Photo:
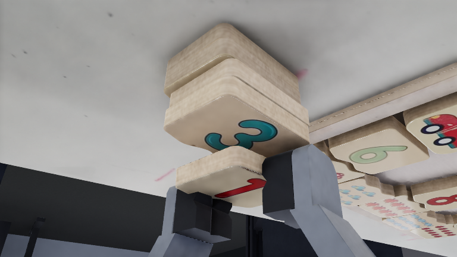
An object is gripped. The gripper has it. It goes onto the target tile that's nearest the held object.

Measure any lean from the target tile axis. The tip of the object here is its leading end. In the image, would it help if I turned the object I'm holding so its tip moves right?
Yes
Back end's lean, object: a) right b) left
a
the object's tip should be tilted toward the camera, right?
no
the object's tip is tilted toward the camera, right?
yes
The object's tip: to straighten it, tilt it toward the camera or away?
Away, by 2°.
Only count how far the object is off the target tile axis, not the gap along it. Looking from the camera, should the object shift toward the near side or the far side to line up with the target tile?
Near side
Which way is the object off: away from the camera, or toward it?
away
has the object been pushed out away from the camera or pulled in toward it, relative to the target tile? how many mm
pushed out away from the camera, 17 mm
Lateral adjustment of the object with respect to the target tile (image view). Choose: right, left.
Left
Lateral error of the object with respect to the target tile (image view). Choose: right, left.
Right
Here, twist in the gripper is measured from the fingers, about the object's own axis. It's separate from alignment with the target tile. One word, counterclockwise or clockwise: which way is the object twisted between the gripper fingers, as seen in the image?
counterclockwise
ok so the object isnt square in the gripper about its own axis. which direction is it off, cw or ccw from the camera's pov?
ccw
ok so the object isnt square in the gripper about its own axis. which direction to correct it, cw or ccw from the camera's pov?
cw
